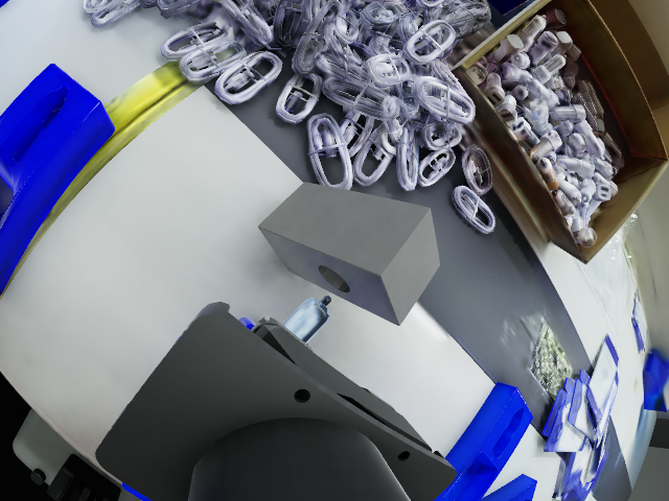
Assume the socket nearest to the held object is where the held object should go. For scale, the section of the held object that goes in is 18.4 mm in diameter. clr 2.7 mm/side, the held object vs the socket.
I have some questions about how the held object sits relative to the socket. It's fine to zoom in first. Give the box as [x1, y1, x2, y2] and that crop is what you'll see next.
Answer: [270, 240, 390, 360]
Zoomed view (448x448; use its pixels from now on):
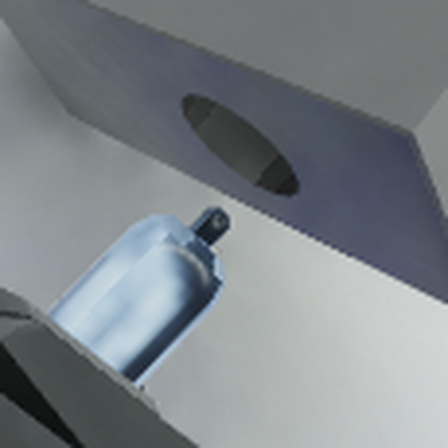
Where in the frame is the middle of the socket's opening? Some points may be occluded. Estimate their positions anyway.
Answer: [239, 146]
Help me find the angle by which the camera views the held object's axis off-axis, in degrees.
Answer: 88°
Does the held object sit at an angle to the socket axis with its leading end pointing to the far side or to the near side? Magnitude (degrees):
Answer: near side, 13°
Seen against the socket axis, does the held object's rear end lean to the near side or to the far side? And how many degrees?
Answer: far side, 13°
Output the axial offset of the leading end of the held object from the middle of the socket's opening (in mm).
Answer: 10.3 mm
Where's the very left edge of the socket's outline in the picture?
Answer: [181, 98]
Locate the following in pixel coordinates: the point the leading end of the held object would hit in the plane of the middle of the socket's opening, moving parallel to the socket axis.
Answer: [264, 164]
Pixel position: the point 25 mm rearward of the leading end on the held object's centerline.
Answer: [115, 326]
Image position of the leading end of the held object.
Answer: [224, 211]
